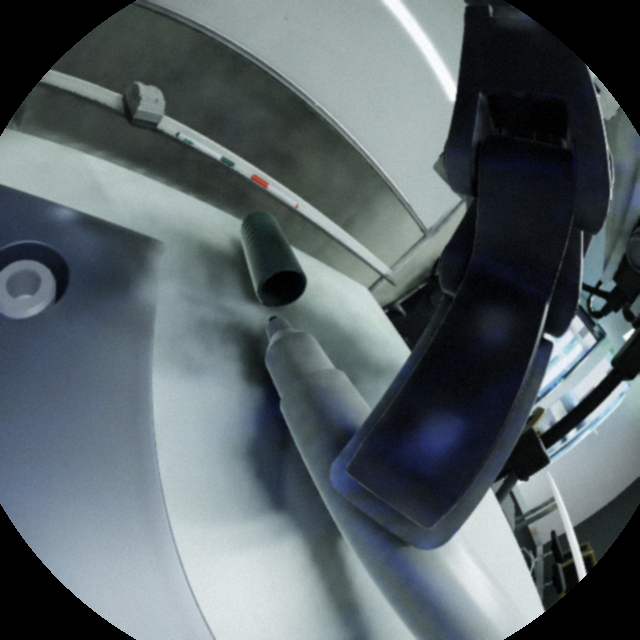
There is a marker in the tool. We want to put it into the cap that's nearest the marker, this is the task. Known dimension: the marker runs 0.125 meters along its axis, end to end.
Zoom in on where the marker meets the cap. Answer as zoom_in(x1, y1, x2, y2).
zoom_in(150, 210, 350, 410)
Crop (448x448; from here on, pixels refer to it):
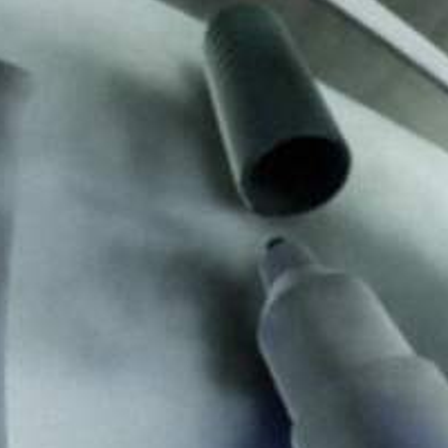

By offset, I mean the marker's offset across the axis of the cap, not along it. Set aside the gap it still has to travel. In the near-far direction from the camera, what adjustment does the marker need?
Move it nearer the camera.

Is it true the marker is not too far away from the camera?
No

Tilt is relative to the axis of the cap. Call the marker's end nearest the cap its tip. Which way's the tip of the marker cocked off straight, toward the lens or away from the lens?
Away

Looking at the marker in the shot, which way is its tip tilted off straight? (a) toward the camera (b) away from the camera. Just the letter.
b

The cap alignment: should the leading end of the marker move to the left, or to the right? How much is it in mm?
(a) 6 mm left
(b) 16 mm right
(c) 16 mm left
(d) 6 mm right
d

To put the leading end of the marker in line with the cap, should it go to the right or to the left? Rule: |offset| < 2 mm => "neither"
right

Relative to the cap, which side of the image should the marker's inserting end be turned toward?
Right
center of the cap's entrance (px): (298, 177)
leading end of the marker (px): (275, 243)
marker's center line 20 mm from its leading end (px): (329, 344)
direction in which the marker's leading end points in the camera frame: [-0.44, -0.59, 0.68]
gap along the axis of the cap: 8 mm
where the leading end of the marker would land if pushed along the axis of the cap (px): (261, 202)
